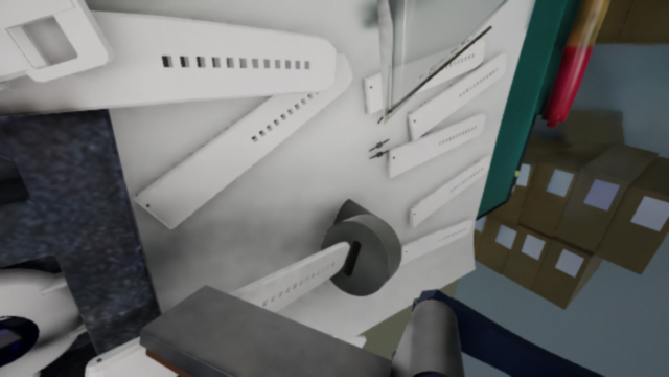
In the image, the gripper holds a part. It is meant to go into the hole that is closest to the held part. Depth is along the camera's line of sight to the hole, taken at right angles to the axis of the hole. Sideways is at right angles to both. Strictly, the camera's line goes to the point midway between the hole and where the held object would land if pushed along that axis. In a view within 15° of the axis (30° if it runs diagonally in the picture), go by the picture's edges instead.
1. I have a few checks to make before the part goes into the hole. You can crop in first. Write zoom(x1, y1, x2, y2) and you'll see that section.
zoom(240, 180, 390, 330)
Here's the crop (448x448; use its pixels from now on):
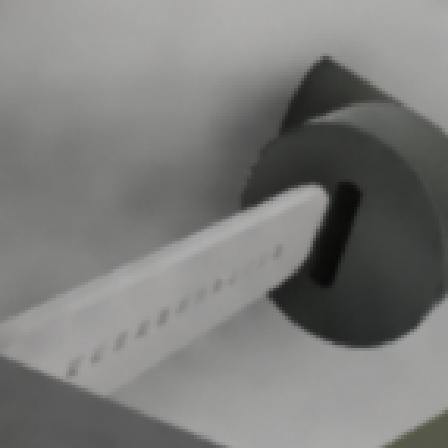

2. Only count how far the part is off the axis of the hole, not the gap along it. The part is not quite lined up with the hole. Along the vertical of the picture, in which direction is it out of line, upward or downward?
Upward

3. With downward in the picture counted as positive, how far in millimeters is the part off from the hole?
-4 mm

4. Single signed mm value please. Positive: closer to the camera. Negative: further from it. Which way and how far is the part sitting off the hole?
-1

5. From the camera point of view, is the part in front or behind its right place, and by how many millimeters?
Behind, 1 mm

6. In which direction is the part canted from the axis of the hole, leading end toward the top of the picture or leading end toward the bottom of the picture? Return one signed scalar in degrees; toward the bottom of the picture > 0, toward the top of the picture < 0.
1

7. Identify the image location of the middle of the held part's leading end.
(316, 220)

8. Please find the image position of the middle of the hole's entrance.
(335, 235)

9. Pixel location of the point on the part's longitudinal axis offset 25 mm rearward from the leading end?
(244, 261)

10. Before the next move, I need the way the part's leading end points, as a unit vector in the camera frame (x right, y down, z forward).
[0.52, -0.09, 0.85]

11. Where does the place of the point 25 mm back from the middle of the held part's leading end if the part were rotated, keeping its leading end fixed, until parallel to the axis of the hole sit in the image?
(246, 262)

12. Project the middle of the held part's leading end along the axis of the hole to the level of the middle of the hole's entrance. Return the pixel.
(319, 219)
